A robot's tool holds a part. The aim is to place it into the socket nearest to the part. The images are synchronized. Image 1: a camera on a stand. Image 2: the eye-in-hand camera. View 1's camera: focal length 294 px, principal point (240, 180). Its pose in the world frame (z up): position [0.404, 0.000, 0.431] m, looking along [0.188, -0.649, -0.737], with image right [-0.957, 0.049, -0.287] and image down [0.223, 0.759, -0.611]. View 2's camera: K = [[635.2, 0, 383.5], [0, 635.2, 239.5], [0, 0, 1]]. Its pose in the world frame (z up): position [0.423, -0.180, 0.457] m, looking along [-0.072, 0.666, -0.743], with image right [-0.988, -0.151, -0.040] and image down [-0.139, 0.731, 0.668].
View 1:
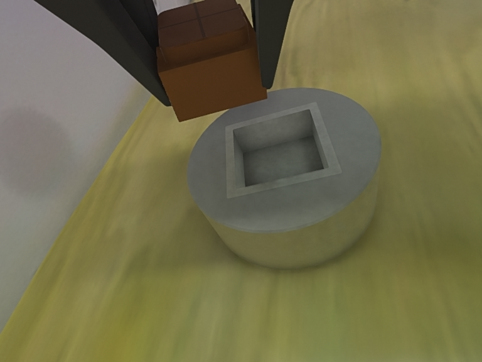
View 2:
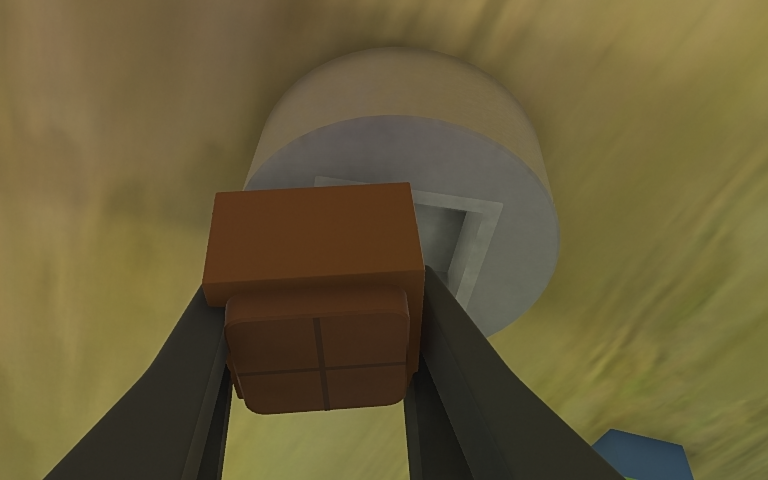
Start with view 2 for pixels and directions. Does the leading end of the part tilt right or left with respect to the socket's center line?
Left
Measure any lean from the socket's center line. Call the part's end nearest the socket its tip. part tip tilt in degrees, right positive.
-7
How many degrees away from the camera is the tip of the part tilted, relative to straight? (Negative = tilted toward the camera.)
-3°
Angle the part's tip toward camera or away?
away
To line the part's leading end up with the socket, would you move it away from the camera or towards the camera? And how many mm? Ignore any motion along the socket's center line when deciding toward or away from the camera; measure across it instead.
19.2 mm away
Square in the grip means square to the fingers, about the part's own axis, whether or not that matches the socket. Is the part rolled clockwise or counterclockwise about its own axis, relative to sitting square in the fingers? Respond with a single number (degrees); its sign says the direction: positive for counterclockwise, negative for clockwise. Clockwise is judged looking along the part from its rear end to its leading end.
9
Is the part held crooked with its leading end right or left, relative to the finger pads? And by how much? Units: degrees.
0°
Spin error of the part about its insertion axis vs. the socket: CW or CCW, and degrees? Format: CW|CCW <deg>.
CCW 9
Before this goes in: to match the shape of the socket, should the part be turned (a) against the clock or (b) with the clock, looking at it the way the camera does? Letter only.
b
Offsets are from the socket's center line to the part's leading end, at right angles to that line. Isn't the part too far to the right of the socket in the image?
No
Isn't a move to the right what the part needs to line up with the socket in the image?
Yes
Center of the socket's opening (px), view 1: (275, 146)
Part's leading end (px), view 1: (216, 84)
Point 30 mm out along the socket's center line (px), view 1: (255, 77)
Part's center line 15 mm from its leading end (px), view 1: (206, 46)
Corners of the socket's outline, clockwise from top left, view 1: (232, 129), (309, 108), (329, 167), (235, 189)
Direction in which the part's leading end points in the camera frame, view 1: [0.16, 0.60, 0.79]
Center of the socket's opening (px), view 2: (395, 257)
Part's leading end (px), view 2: (320, 253)
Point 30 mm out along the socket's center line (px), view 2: (390, 365)
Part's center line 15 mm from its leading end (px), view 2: (321, 320)
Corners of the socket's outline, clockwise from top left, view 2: (330, 190), (484, 213), (449, 314), (317, 296)
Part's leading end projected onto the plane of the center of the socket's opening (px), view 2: (332, 183)
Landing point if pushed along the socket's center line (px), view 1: (233, 126)
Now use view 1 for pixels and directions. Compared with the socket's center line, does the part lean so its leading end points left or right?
Left
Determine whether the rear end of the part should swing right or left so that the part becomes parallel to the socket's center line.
Left
